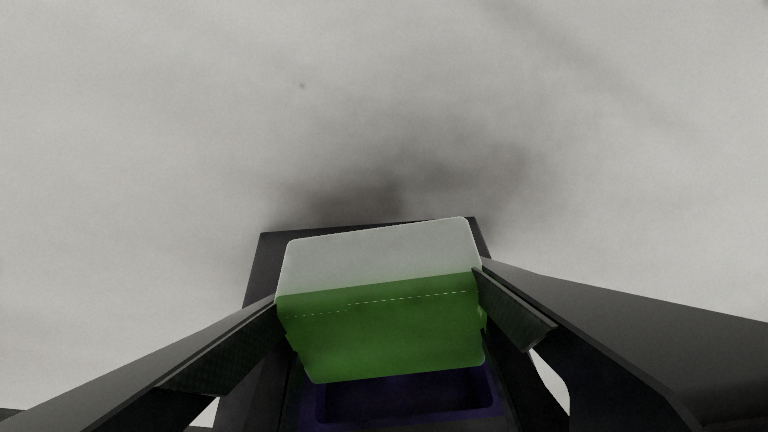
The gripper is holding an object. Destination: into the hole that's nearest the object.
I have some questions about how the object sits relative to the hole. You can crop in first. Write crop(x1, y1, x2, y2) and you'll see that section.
crop(240, 72, 600, 432)
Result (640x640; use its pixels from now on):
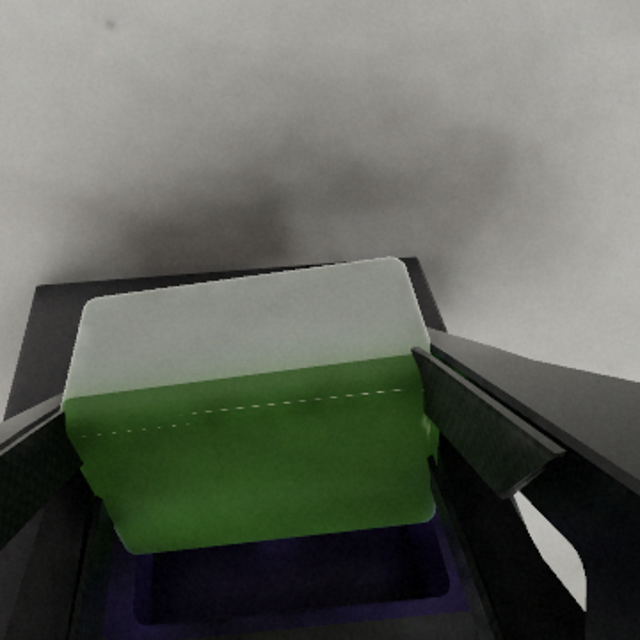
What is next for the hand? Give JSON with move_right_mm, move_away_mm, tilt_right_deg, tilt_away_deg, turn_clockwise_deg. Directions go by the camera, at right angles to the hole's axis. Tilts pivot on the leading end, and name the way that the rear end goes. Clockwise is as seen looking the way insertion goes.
{"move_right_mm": 1.8, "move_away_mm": -6.8, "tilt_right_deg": 7, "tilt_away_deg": -1, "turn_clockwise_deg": -2}
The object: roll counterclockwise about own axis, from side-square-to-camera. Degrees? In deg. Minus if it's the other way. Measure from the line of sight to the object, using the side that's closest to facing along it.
-8.2
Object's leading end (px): (275, 473)
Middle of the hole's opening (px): (285, 530)
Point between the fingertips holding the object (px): (259, 402)
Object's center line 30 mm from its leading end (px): (249, 364)
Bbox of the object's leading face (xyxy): [127, 397, 436, 560]
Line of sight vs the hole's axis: 26.3°
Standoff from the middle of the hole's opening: 7.6 mm
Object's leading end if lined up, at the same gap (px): (285, 509)
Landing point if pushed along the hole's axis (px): (275, 495)
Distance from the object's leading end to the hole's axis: 7.0 mm
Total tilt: 7.0°
